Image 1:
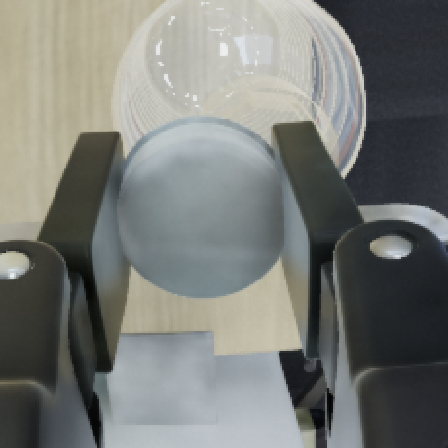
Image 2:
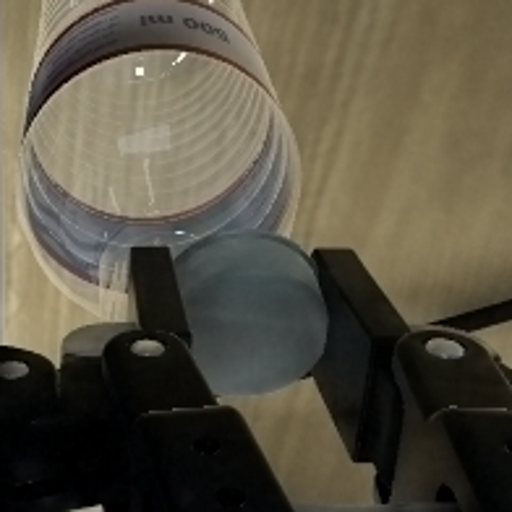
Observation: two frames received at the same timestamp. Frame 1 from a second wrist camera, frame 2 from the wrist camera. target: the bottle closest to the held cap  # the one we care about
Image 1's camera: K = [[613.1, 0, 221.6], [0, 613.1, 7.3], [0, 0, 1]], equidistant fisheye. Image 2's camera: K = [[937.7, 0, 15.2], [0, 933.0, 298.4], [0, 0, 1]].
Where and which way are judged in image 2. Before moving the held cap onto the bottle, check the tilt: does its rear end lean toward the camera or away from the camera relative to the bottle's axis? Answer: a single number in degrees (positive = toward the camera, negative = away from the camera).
0.6

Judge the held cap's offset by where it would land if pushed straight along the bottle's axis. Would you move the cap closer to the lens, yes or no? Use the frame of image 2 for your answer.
No
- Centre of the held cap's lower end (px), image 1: (201, 198)
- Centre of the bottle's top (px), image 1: (268, 159)
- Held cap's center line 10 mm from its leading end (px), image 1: (203, 220)
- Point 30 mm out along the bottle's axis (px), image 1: (302, 223)
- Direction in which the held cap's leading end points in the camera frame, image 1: [-0.05, -0.05, 1.00]
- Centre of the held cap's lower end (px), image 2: (238, 298)
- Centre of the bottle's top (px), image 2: (167, 312)
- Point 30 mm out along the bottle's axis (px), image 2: (179, 422)
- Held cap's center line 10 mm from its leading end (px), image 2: (246, 331)
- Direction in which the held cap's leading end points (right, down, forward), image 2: [0.05, -0.56, 0.83]
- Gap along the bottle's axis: 2 mm
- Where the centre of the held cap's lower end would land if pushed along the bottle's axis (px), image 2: (236, 290)
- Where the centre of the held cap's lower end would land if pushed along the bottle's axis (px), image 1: (201, 193)
